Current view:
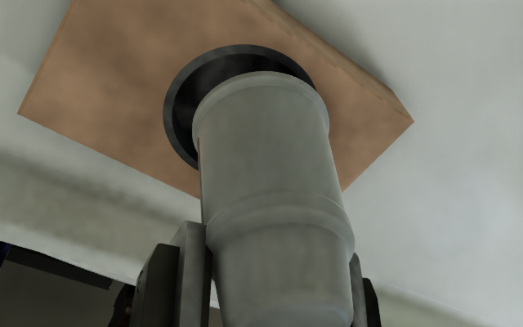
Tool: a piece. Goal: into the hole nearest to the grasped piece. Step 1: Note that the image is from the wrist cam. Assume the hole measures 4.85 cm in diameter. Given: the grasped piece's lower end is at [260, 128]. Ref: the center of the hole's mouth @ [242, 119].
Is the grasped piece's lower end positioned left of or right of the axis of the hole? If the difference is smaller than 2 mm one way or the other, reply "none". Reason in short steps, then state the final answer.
Leading end at [260, 128], hole at [242, 119]
Gap along the axis ≈ 7.8 mm
Pushed straight in, it lands at [258, 116]
Its miss has a component of 16.3 px right
Scale that way ≈ 2.88 px/mm
Offset = 16.3 / 2.88 = 5.7 mm
Final answer: Right
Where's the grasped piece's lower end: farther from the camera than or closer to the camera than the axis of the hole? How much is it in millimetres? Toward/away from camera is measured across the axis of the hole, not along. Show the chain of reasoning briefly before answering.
Leading end at [260, 128], hole at [242, 119]
Gap along the axis ≈ 7.8 mm
Pushed straight in, it lands at [258, 116]
Its miss has a component of 1.2 px closer to the camera
Scale that way ≈ 2.49 px/mm
Offset = 1.2 / 2.49 = 0.5 mm
Final answer: 0.5 mm closer
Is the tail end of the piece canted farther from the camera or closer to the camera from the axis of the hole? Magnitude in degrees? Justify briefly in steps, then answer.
If it were straight, the piece would be seen about 32° from end-on
It's seen about 40° from end-on
Its tail end leans 40 - 32 = 8° farther from the camera, so its leading end points closer to the camera
Final answer: 8 degrees farther
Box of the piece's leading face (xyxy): [192, 69, 327, 175]
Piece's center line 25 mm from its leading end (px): [268, 182]
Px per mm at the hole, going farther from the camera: 2.5
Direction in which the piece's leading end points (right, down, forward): [-0.09, -0.69, 0.72]
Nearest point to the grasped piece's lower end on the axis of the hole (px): [244, 131]
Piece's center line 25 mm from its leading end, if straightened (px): [268, 173]
